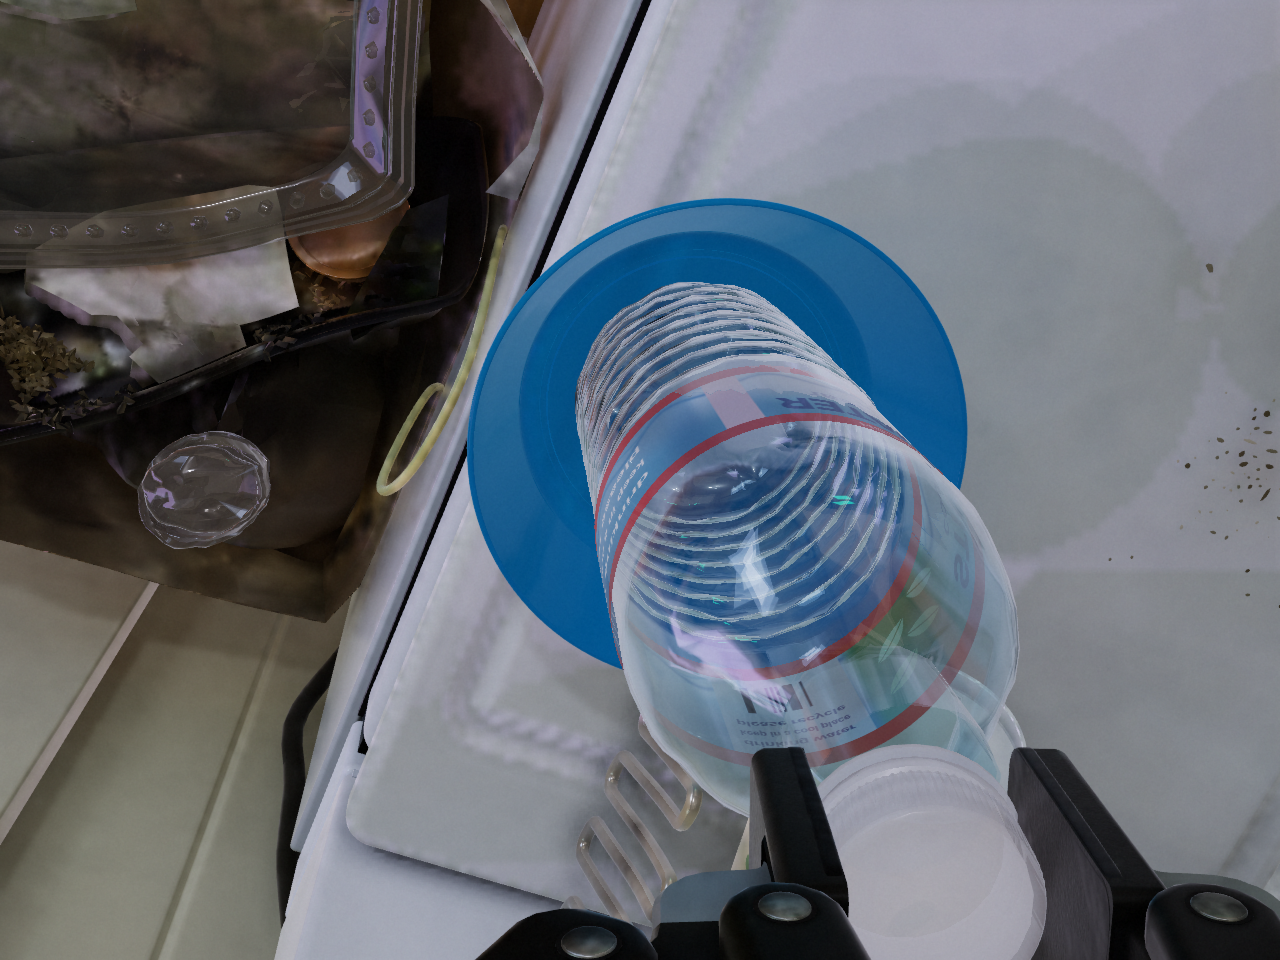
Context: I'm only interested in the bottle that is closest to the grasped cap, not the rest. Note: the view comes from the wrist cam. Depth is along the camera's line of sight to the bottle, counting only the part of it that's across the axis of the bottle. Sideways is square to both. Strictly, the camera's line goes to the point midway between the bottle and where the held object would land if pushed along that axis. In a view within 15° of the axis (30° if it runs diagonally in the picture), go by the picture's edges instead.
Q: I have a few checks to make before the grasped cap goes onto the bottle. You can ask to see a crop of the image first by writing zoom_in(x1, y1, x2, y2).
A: zoom_in(690, 480, 1170, 960)
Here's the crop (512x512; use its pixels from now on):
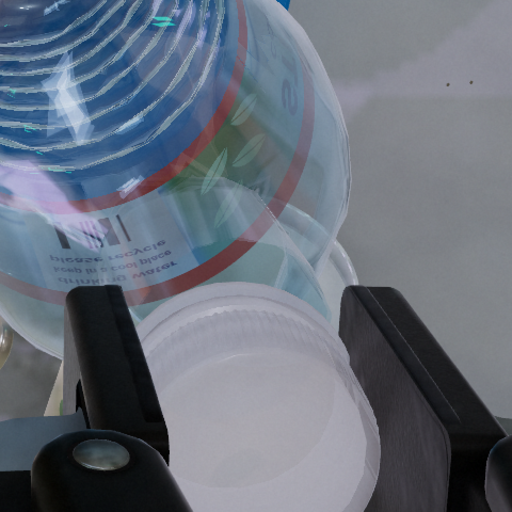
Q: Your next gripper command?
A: Swing the grasped cap's back end 3.3° right and 8.5° away from the camera, pivoting on its leading end. Shift the grasped cap 3.3 mm right and 5.3 mm toward the camera. Then push it straight on.
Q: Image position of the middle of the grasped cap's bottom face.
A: (231, 395)
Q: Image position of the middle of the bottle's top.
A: (229, 332)
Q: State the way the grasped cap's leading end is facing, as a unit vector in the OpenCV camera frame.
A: [0.01, -0.21, 0.98]
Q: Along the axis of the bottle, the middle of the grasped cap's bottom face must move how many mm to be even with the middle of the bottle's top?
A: 3.3 mm
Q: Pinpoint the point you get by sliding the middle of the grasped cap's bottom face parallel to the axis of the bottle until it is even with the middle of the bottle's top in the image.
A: (223, 379)
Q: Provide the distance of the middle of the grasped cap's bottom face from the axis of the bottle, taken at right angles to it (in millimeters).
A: 6.3 mm
